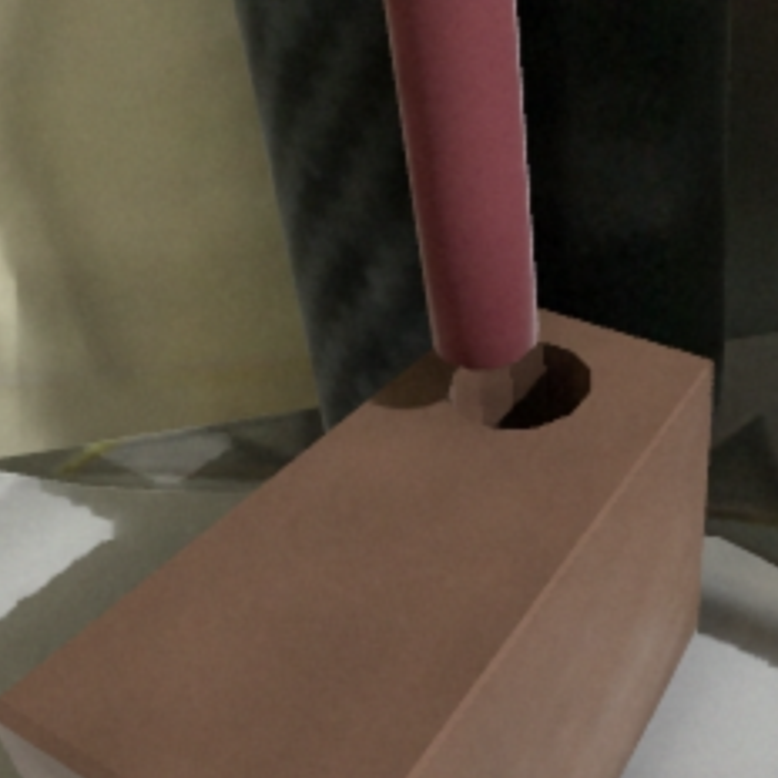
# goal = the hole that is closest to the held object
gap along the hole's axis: 6.7 mm
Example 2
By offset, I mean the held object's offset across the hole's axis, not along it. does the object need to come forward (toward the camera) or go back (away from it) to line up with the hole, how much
back, 3.2 mm
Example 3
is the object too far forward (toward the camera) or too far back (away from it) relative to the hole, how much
too far forward, 3.2 mm
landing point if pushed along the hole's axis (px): (493, 408)
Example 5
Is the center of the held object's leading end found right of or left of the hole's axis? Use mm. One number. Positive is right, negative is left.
-2.7
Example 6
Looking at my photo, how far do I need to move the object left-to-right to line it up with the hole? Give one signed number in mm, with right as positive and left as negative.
+2.7 mm
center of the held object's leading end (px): (487, 347)
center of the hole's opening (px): (521, 382)
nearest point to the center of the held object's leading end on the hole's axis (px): (517, 323)
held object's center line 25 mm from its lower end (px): (458, 65)
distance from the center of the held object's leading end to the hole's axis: 4.2 mm
